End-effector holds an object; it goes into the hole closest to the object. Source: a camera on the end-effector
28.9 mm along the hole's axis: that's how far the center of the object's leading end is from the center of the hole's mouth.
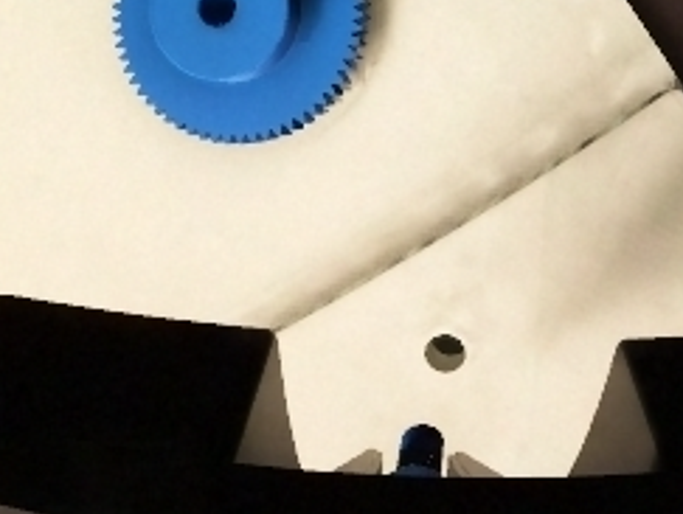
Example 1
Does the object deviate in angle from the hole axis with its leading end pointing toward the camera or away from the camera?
toward
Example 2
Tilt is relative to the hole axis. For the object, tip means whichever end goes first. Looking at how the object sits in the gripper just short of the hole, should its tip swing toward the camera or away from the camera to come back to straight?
Its tip should swing 6° away from the camera.
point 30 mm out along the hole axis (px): (431, 395)
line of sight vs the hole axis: 17°
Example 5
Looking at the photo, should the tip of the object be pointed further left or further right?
It should be pointed further right.
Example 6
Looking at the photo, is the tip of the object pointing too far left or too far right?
It's pointing too far left.
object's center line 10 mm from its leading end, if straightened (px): (416, 459)
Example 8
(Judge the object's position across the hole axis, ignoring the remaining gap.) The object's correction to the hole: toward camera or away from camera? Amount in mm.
Toward camera, 10 mm.
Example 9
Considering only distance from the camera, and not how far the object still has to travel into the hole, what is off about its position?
It is too far from the camera
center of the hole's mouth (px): (445, 353)
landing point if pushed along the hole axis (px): (436, 395)
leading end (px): (422, 440)
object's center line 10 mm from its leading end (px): (419, 465)
